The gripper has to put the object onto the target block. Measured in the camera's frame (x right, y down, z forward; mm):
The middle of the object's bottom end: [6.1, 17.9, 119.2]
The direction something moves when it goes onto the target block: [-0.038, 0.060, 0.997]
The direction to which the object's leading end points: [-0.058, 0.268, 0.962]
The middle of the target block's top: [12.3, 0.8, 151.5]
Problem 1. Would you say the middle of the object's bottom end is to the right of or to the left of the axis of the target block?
Left
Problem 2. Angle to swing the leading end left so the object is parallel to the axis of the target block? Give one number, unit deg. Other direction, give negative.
-1
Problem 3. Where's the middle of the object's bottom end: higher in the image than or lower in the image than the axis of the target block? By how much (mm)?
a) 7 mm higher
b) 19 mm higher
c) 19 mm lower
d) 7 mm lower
c
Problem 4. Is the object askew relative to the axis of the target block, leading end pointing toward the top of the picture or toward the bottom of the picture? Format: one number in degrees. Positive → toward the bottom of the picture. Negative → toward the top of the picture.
12
